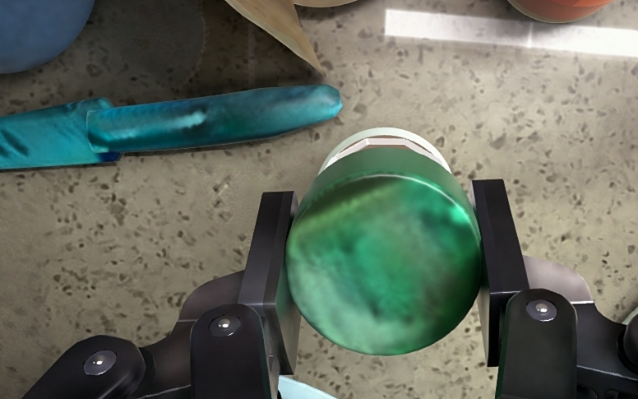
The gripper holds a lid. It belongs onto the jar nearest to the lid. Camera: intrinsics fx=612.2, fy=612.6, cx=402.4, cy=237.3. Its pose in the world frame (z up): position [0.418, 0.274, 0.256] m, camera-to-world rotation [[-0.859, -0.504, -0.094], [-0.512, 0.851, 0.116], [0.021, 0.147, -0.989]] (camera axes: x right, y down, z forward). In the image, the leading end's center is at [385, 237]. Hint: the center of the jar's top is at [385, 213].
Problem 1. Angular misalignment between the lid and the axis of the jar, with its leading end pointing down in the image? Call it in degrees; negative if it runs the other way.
-14
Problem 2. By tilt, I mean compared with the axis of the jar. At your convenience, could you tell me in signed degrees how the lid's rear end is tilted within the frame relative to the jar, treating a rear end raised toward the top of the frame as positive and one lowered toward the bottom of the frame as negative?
-14°
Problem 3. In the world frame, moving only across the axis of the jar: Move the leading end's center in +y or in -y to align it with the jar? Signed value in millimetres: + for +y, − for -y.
-4.0
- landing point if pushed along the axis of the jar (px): [385, 232]
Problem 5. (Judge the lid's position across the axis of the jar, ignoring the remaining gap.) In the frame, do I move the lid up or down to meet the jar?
up
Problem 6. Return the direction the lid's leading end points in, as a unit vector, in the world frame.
[0.11, -0.21, -0.97]
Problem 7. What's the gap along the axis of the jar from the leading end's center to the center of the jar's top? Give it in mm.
Hard to tell from nearly end-on: roughly 0 to 14 mm. A look from the side would settle it.
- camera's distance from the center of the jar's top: 14.6 cm
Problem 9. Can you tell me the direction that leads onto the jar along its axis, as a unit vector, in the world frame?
[0.00, 0.00, -1.00]
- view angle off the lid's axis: 22°
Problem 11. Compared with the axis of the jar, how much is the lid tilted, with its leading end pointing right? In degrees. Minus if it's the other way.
1
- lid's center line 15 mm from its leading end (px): [384, 264]
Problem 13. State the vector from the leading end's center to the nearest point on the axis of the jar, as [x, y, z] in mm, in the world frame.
[2.5, -4.0, 0.0]
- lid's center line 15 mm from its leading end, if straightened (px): [385, 248]
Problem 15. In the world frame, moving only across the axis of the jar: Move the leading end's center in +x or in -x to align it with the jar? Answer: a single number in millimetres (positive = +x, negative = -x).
2.5
